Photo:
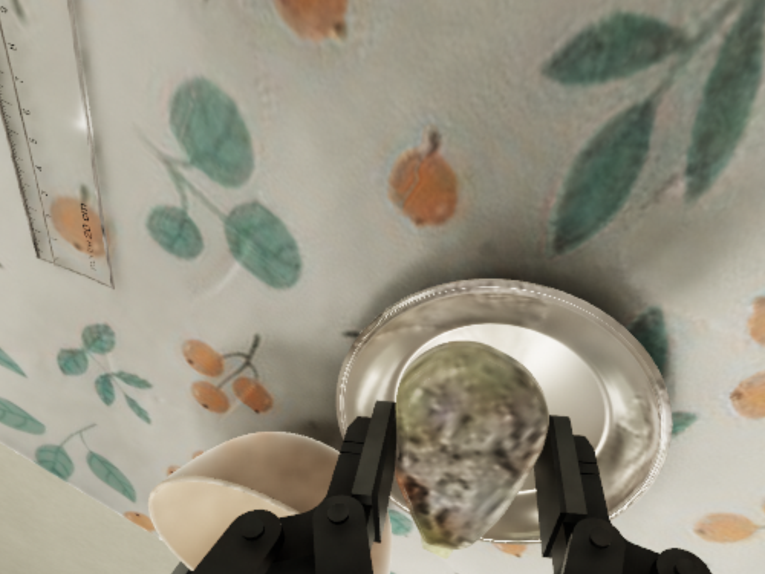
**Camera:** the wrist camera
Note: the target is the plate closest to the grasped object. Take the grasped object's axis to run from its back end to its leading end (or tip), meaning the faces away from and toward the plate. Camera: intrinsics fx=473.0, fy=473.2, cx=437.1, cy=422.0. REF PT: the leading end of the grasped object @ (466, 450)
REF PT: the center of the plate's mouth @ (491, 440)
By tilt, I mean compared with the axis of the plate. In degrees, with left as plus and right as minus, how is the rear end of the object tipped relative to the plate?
-8°
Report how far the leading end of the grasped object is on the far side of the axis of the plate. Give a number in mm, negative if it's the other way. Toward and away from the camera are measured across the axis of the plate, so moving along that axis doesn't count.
-29
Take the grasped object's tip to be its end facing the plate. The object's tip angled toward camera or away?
away
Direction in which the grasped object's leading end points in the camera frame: [0.06, -0.61, 0.79]
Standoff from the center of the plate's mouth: 41 mm
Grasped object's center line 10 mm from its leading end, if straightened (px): (461, 471)
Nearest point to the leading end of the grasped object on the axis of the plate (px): (477, 512)
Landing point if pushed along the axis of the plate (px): (483, 381)
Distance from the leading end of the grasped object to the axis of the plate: 30 mm
